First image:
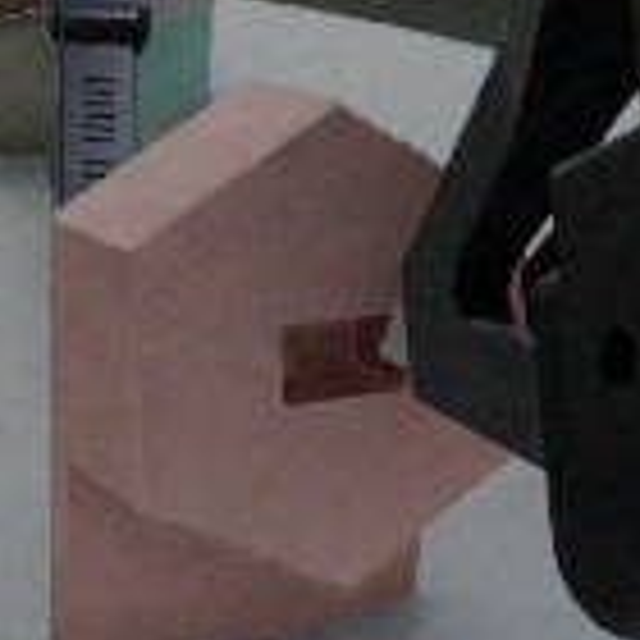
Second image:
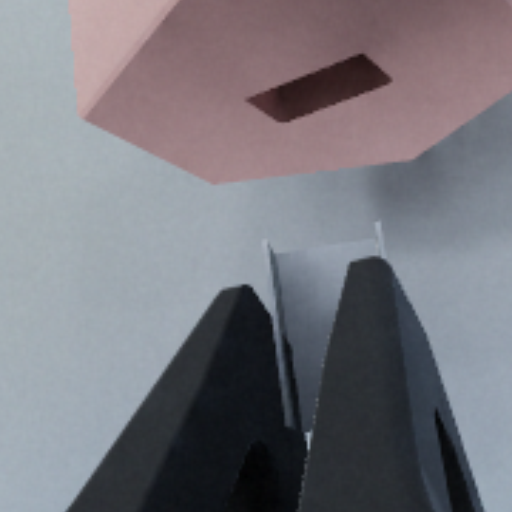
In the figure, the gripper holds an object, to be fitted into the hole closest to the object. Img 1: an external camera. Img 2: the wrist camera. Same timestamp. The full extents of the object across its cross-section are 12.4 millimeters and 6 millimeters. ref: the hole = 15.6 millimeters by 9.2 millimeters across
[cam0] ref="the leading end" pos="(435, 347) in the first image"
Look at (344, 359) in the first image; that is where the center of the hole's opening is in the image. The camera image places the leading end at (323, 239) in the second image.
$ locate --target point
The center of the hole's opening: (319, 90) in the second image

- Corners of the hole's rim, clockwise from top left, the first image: (280, 326), (404, 312), (405, 389), (283, 407)
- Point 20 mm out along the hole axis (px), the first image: (435, 400)
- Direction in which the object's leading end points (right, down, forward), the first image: [-0.60, -0.33, 0.73]
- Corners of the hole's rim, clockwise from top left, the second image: (243, 99), (362, 52), (395, 81), (281, 124)
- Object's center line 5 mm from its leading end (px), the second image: (330, 284)
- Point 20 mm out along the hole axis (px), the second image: (347, 249)
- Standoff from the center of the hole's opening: 20.2 mm
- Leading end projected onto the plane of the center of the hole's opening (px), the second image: (296, 73)
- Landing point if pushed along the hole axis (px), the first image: (343, 309)
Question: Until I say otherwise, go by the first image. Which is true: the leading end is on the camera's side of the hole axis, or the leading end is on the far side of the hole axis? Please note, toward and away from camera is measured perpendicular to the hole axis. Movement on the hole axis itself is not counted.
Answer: Camera's side
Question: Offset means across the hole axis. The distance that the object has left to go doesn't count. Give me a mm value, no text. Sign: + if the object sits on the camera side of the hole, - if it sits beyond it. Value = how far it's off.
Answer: 2.7
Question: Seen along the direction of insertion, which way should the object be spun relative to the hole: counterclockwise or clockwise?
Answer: It should be spun counterclockwise.
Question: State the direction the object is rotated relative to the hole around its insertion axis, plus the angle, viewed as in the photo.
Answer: clockwise, 22°
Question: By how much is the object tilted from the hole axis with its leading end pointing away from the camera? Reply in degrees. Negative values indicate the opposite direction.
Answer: 1
